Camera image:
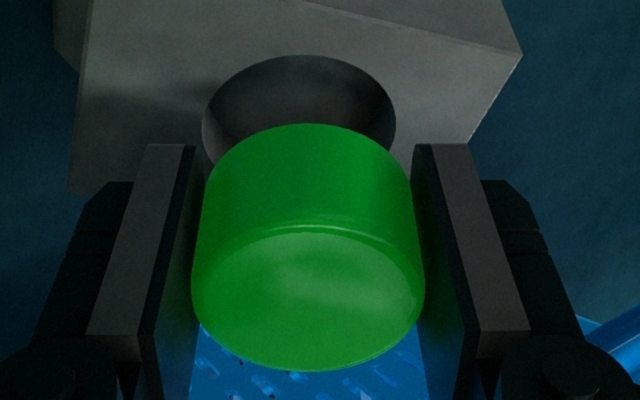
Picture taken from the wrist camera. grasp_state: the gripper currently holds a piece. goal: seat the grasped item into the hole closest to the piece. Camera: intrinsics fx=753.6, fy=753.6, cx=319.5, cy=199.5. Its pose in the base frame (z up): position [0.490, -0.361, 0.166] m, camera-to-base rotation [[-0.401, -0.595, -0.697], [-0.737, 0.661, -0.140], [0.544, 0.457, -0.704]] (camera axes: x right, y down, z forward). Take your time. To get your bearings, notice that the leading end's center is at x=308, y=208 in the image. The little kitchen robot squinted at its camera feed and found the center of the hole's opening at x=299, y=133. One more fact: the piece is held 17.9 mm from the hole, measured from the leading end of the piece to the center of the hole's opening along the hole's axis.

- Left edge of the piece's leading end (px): x=205, y=212
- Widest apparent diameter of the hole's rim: 194 px
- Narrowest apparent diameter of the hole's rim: 144 px
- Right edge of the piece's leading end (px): x=412, y=203
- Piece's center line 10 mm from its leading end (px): x=308, y=256
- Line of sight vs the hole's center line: 43 degrees
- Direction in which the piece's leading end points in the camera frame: [-0.01, -0.66, 0.75]
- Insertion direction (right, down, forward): [-0.07, -0.74, 0.67]
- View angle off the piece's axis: 42 degrees
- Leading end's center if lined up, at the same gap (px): x=305, y=215
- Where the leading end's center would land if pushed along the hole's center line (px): x=301, y=126

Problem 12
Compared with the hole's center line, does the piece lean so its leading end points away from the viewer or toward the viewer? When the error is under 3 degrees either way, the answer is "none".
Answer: Away

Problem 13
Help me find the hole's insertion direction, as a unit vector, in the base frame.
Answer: [0.00, -0.53, -0.85]

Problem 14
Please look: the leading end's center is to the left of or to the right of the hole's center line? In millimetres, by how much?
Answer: 0 mm

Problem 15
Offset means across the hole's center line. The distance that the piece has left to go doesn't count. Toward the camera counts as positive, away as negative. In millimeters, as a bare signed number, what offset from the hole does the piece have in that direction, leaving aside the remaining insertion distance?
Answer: 2

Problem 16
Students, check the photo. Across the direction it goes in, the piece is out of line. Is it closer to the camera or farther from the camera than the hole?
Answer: Closer

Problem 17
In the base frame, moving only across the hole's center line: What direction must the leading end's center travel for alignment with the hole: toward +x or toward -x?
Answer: -x

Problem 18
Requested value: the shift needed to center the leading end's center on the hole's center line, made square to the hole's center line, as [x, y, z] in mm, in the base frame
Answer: [-1.3, 0.8, -0.5]

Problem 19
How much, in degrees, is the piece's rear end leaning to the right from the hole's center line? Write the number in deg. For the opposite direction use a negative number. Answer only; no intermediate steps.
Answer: -3

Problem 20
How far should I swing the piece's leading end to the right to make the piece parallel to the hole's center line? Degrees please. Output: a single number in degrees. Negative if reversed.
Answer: -3
